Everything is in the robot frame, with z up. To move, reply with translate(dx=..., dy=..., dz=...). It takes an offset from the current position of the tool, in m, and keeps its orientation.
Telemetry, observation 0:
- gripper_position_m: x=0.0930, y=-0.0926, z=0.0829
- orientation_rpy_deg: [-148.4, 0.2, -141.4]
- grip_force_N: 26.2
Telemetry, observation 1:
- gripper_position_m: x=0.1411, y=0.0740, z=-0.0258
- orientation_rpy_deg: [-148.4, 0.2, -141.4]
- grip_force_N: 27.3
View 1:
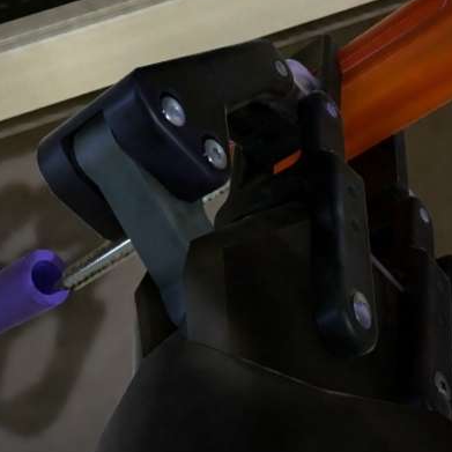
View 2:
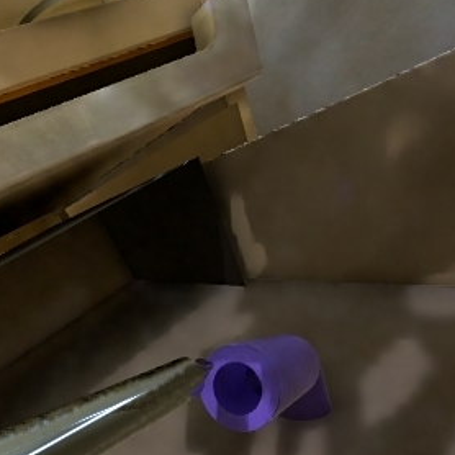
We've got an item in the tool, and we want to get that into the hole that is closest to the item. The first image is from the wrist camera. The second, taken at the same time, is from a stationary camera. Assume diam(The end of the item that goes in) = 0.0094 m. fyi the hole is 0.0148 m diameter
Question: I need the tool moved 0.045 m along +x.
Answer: translate(dx=0.0450, dy=0.0000, dz=0.0000)
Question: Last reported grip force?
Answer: 27.3 N
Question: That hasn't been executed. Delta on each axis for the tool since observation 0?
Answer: x=0.0481, y=0.1666, z=-0.1087
